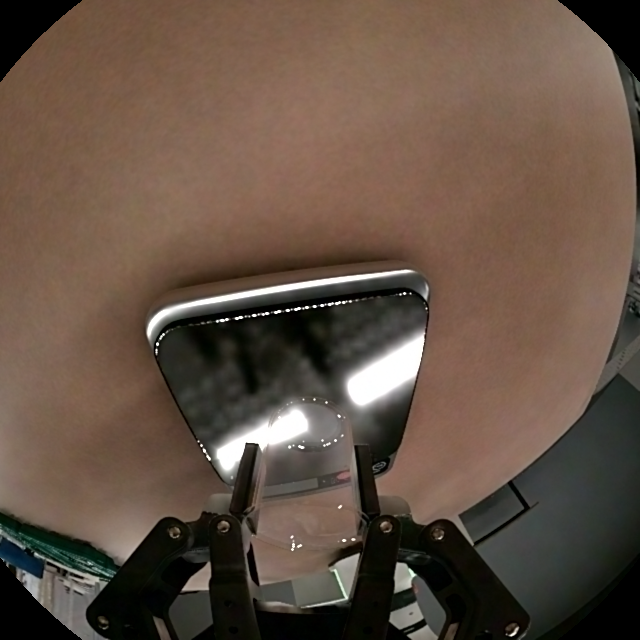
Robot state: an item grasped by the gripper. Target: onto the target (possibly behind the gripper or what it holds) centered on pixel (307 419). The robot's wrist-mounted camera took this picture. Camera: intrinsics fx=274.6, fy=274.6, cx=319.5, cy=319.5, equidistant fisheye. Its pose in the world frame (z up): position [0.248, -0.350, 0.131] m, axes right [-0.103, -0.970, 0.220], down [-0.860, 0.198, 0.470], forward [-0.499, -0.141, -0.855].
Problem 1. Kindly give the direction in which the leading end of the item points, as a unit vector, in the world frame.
[-0.11, -0.21, -0.97]
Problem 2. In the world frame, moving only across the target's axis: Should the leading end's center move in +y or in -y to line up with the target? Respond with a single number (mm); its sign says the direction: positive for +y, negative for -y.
1
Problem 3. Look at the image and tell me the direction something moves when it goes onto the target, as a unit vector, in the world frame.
[0.00, 0.00, -1.00]
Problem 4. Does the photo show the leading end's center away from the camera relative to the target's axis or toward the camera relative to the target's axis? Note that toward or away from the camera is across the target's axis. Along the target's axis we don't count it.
toward
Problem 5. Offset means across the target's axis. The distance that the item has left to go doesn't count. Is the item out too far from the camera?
No
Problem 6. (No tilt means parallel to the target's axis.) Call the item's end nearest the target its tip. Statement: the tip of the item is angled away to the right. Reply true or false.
true
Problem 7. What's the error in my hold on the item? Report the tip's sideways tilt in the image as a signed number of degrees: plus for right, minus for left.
12.2°
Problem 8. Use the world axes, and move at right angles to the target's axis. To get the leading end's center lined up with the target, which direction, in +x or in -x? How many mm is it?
7 mm -x
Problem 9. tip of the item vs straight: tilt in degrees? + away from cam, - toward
+7.1°
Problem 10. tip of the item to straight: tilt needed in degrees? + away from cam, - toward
-7.1°
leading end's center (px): x=310, y=423
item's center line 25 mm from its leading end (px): x=308, y=460
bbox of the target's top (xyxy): [142, 286, 434, 490]
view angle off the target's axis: 50.1 degrees
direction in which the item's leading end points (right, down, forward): [0.01, -0.40, 0.92]
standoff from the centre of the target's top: 9 mm
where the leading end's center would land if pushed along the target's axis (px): x=307, y=411
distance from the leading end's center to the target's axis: 7 mm
